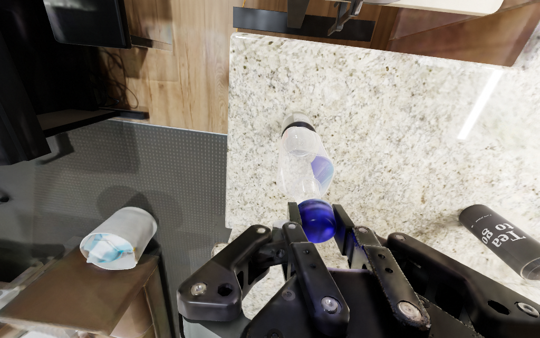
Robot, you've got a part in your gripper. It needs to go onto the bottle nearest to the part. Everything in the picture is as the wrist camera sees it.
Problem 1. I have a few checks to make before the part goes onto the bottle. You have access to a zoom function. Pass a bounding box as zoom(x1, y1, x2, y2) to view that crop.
zoom(260, 140, 360, 240)
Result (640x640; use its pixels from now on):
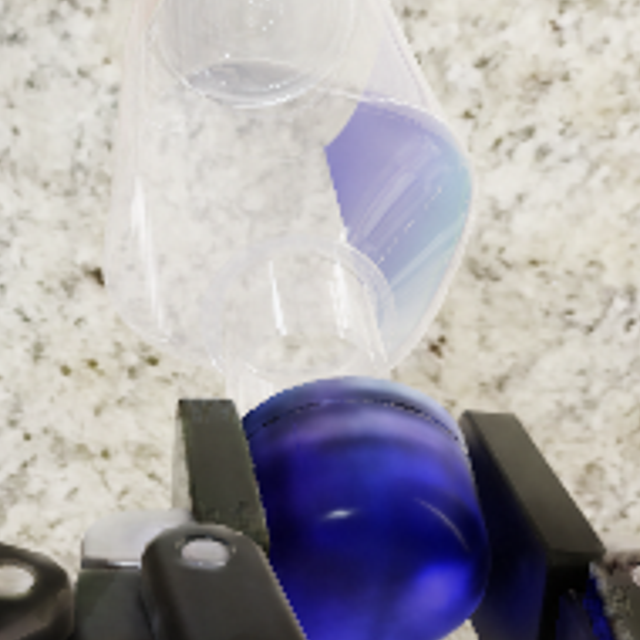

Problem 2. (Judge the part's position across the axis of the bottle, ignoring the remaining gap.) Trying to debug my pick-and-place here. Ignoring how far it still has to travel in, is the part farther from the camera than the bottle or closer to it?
Closer

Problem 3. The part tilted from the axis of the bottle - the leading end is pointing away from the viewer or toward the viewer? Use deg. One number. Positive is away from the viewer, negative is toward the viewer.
-9

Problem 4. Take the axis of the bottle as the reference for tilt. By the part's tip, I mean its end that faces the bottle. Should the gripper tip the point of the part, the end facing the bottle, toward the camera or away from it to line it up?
Away from it

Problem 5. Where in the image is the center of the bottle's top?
(308, 392)

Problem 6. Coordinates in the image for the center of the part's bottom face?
(341, 464)

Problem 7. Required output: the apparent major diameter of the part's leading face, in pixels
246

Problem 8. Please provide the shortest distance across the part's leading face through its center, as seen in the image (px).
170

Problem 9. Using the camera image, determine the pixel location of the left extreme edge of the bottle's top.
(226, 404)

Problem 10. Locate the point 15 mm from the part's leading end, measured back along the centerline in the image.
(358, 560)

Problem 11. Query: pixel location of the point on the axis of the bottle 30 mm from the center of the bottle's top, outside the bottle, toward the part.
(330, 522)

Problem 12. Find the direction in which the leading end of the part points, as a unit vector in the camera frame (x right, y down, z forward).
[0.04, -0.57, 0.82]

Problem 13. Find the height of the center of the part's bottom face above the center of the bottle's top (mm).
34.1

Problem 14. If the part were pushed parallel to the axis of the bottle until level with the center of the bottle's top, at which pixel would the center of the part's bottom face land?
(314, 321)

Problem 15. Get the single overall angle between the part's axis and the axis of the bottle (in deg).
9
